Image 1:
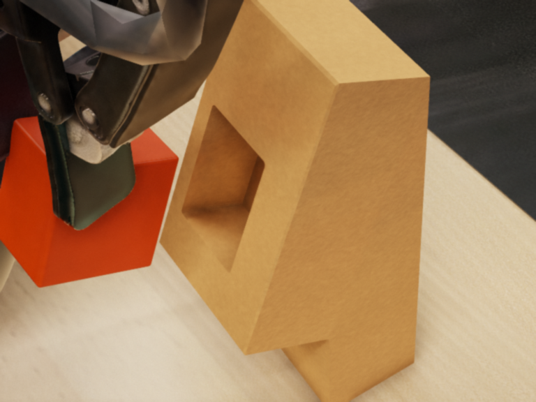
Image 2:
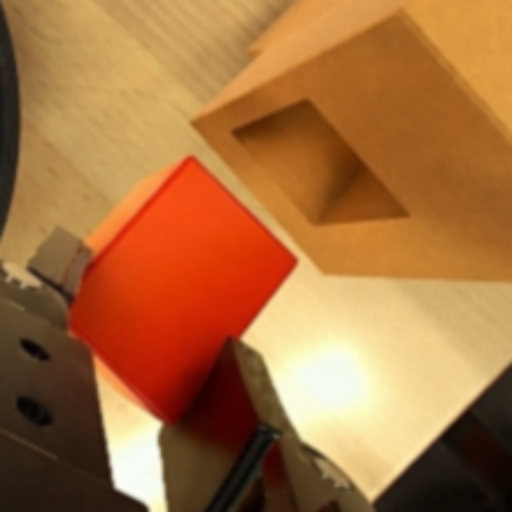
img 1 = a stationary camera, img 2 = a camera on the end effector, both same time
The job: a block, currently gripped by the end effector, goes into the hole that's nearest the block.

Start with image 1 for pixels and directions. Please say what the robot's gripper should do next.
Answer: Tilt the block's back end 2° up in the image and 3° away from the camera, pivoting on its leading end. Shift the block 3.5 mm down in the image and 6.8 mm towards the camera. Then push it straight in.
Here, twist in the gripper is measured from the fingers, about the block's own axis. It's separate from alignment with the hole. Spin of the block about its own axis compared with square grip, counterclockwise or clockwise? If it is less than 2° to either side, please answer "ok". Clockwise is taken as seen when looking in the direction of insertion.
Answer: clockwise
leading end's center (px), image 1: (140,185)
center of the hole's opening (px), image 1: (221,189)
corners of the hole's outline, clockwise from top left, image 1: (213,103), (265,163), (229,274), (180,212)
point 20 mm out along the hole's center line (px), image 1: (160,196)
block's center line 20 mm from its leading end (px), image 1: (78,195)
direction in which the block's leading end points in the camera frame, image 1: [0.78, -0.14, 0.60]
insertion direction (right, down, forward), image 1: [0.82, -0.10, 0.56]
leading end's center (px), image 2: (213,215)
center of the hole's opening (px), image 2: (310,169)
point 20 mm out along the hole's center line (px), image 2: (247,235)
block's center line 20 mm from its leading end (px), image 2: (147,291)
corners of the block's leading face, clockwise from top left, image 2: (141,178), (192,152), (303,261), (229,265)
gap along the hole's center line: 22.0 mm
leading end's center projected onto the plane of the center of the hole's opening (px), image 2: (283,143)
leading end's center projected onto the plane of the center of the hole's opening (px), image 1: (207,178)
